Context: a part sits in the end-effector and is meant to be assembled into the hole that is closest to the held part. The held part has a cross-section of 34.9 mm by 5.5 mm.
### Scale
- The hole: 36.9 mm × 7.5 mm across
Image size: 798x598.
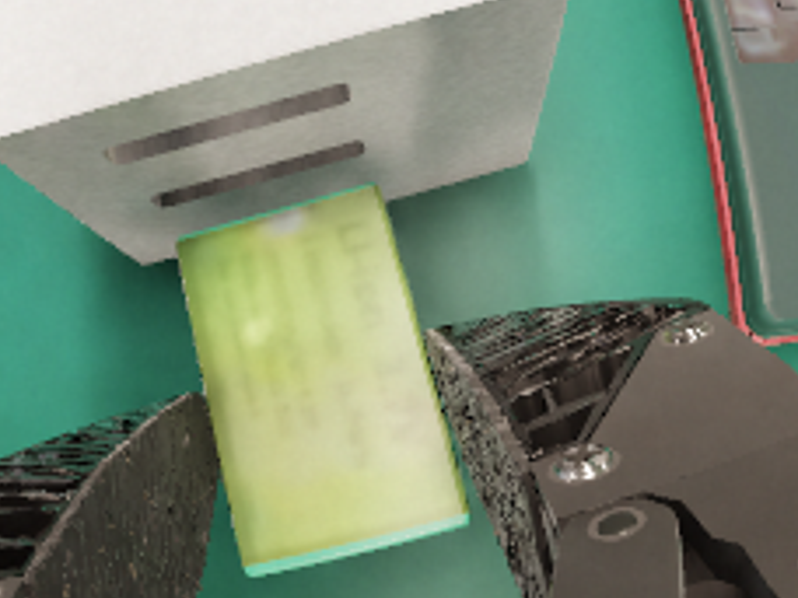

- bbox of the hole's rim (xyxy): [147, 138, 366, 209]
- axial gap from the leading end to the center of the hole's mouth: 7.3 mm
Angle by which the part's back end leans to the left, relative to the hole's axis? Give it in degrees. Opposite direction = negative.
0
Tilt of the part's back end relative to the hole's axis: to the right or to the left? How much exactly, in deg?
0°
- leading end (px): (276,213)
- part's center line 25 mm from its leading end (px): (312,358)
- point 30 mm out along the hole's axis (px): (297,349)
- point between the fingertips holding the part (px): (321,390)
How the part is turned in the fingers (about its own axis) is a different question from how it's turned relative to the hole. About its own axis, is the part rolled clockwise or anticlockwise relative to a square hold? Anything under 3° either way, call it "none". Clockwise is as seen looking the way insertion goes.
none
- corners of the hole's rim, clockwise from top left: (147,197), (362,138), (366,153), (160,209)
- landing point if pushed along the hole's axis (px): (267,172)
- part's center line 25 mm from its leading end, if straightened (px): (311,360)
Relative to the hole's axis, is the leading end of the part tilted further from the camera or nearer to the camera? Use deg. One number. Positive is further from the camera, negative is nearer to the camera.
+4
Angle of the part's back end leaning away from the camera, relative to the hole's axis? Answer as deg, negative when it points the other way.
-4
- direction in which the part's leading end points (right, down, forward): [-0.22, -0.88, 0.43]
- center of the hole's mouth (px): (257,175)
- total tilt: 4°
